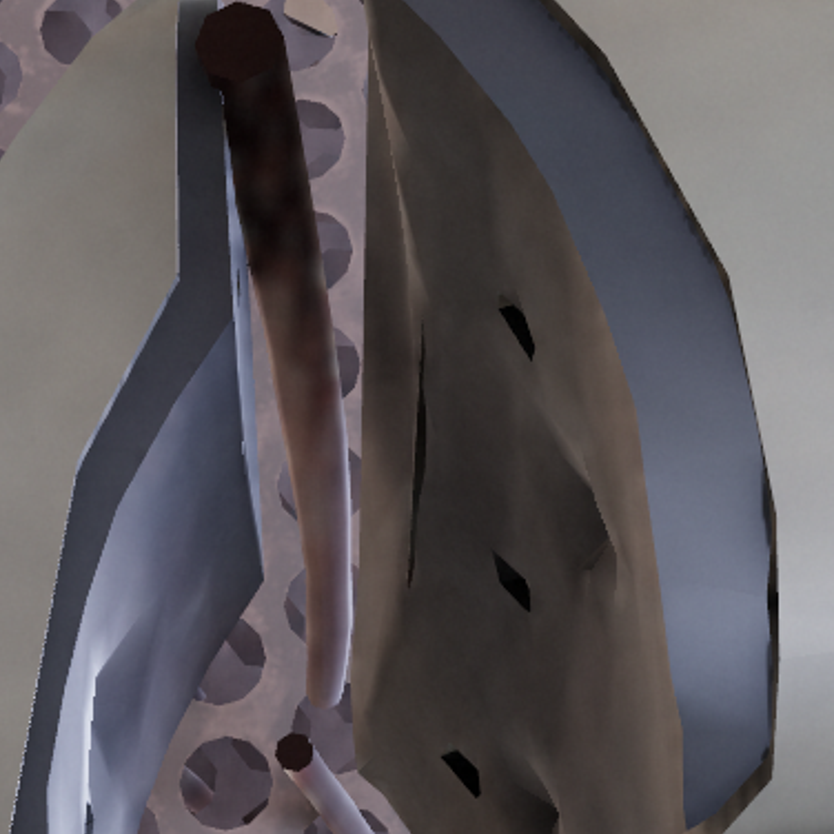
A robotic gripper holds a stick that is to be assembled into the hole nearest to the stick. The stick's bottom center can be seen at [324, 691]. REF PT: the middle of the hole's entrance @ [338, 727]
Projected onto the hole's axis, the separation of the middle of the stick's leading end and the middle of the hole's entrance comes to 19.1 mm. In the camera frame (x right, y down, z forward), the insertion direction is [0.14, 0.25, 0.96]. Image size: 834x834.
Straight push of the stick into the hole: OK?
Not yet. Swing the stick's top 4° left, pivoting on its bottom. Then slide it straight in.
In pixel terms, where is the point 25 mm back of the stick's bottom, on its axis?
[315, 622]
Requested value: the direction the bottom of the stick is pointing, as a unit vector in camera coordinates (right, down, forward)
[0.07, 0.27, 0.96]
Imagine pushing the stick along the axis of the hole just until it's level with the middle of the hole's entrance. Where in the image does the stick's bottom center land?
[345, 730]
